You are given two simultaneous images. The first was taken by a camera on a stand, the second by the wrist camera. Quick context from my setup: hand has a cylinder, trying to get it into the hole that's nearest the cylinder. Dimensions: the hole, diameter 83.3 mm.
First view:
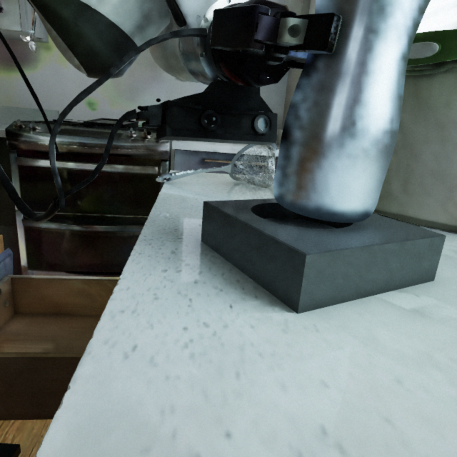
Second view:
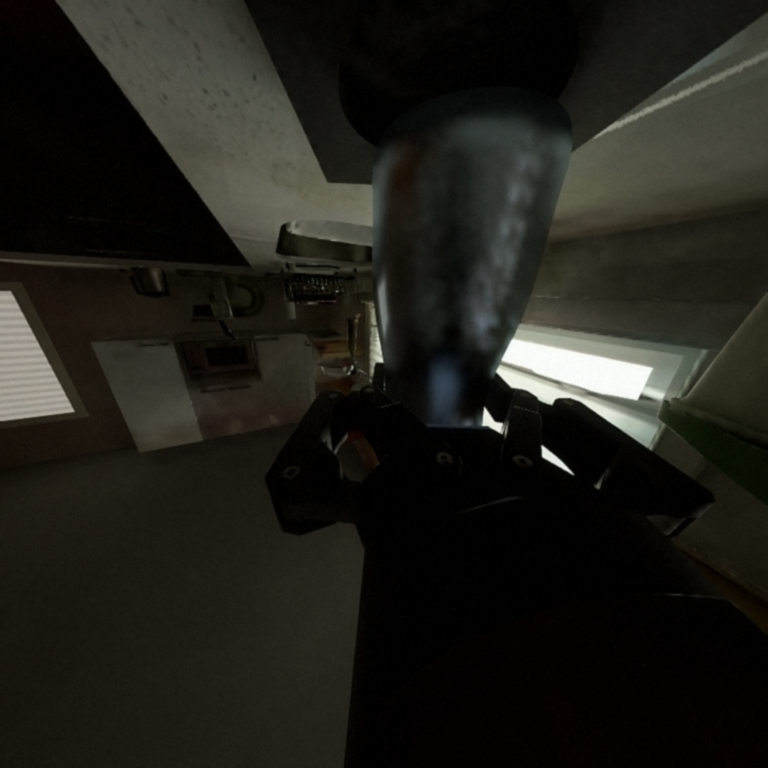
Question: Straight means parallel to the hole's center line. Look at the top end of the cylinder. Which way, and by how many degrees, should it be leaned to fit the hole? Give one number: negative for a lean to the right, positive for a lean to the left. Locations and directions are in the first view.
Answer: +4°
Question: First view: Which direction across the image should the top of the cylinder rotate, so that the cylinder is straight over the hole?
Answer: Left
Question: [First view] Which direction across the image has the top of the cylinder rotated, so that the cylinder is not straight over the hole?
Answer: Right
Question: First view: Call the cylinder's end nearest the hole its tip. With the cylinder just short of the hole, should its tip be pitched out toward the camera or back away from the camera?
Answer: Out toward the camera
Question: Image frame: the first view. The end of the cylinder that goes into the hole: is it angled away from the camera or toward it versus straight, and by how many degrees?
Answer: Away from the camera, 4°
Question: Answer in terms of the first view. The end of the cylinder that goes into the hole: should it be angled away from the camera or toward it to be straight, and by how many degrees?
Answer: Toward the camera, 4°
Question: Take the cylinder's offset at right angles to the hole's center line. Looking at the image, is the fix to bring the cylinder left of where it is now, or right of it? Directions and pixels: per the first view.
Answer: The fix is to bring it left.
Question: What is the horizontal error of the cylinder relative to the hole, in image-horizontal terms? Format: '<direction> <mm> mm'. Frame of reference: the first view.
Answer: right 14 mm
